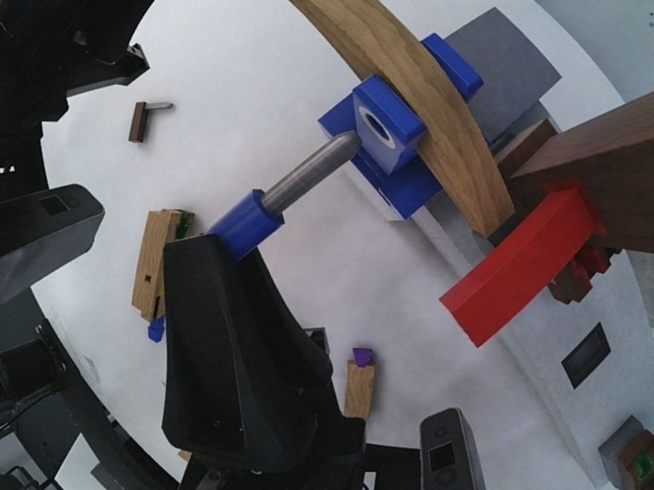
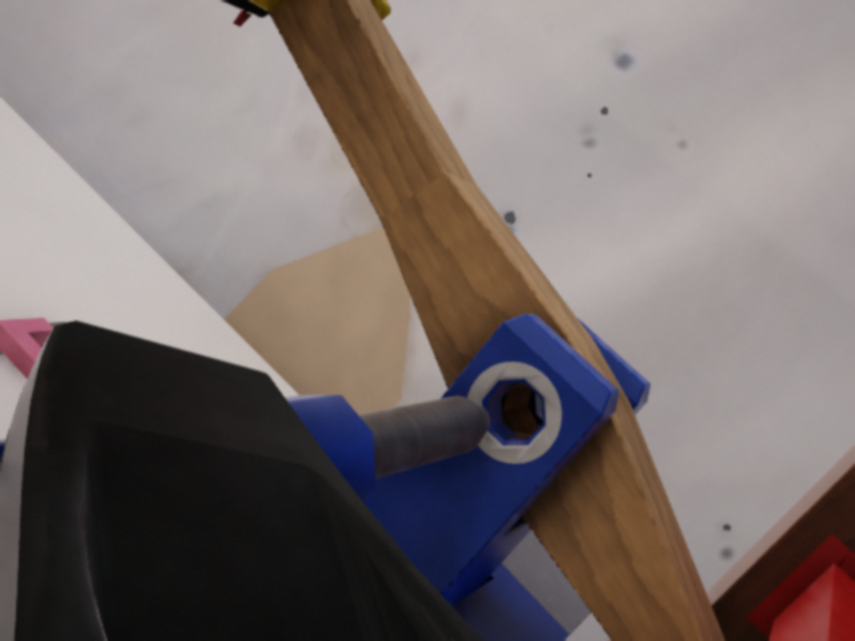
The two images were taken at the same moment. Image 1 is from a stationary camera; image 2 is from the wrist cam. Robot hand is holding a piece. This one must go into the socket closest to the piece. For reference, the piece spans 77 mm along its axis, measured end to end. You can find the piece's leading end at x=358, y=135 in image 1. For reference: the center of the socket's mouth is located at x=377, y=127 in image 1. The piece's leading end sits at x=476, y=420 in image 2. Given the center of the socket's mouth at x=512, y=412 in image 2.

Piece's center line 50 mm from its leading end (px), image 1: x=235, y=235
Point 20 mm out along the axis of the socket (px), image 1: x=321, y=173
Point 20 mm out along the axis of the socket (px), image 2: x=458, y=425
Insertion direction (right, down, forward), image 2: [0.43, 0.01, 0.90]
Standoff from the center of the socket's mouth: 5 mm
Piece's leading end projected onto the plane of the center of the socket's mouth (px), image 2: x=489, y=417
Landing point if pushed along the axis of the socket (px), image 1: x=371, y=125
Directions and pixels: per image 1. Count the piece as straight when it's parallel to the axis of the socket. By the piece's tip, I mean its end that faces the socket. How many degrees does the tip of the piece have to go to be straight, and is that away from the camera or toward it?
7°, away from the camera
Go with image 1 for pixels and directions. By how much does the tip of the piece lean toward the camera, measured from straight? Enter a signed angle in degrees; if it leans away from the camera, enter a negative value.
7°
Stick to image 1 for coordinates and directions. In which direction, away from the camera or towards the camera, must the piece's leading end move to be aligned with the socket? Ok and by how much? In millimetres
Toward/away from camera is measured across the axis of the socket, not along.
Towards, 3 mm
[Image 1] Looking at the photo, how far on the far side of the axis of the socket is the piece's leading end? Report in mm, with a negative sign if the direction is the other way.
3
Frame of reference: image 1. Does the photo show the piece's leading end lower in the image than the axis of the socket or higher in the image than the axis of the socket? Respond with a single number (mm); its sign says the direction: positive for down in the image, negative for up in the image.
-1
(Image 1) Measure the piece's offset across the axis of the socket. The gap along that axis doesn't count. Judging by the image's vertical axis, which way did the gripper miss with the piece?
Up
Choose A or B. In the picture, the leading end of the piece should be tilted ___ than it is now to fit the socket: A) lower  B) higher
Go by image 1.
B
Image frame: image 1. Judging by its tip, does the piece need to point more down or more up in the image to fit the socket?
up
